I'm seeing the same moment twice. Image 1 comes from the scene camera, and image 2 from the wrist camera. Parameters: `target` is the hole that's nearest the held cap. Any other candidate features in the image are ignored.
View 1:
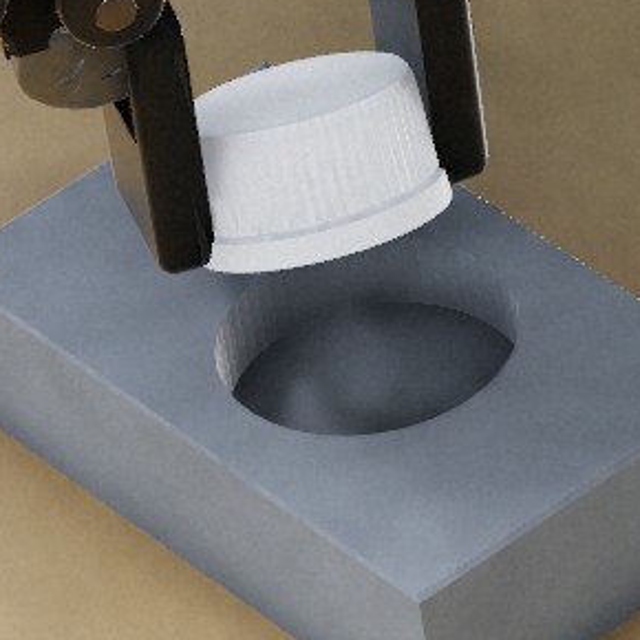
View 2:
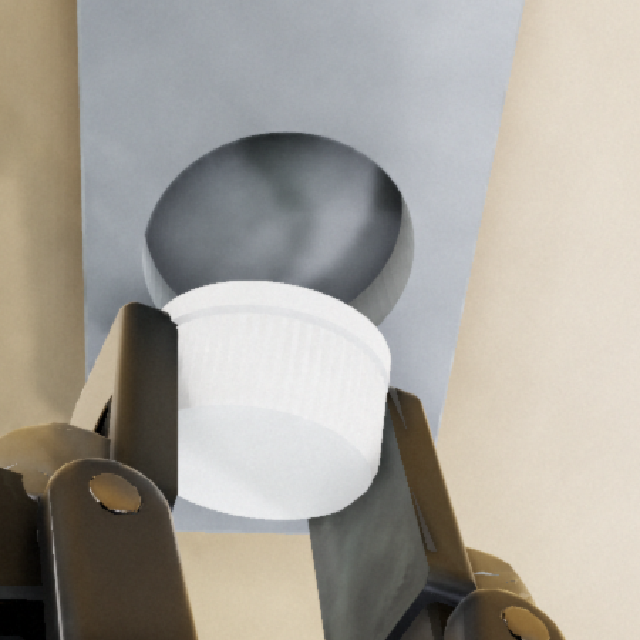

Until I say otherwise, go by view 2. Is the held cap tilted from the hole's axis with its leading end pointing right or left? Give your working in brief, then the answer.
Leading end at [268, 352]
10 mm back along its center line: [259, 418]
If it were straight, that would be at [274, 399]
The difference has a component of 17.9 px left
At about 8.07 px/mm, that's 17.9 / 8.07 = 2.2 mm
Its tail end leans asin(2.2 / 10) = 13° that way, so its leading end points right
=> right

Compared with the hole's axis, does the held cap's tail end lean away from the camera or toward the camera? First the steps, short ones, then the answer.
Leading end at [268, 352]
10 mm back along its center line: [259, 418]
If it were straight, that would be at [274, 399]
The difference has a component of 21.7 px away from the camera
At about 6.37 px/mm, that's 21.7 / 6.37 = 3.4 mm
Its tail end leans asin(3.4 / 10) = 20° that way, so its leading end points toward the camera
=> away

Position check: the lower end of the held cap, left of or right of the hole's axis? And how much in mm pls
left, 2.9 mm

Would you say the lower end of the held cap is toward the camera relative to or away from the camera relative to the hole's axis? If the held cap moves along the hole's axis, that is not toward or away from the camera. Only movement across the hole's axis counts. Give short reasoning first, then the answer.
View 2: leading end at [268, 352], hole at [278, 258]
View 1: leading end at [324, 227], hole at [367, 335]
Let g be the gap along the axis, d the offset away from view 2's camera, and s the offset to the right in view 2
s ≈ -2.9 mm
In view 2 it looks 11.9 mm out along the axis: 0.51 g + 0.86 d + 0.02 s = 11.9
In view 1 it looks 13.5 mm out along the axis: 0.77 g + 0.45 d - 0.44 s = 13.5
Solving: g = 11.9 mm, d = 6.9 mm
=> away
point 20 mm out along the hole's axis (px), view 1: [344, 205]
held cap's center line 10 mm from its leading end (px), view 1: [303, 147]
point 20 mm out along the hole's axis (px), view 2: [290, 342]
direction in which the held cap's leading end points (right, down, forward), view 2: [0.17, -0.83, 0.53]
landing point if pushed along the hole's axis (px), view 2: [262, 304]
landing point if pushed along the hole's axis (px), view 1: [337, 302]
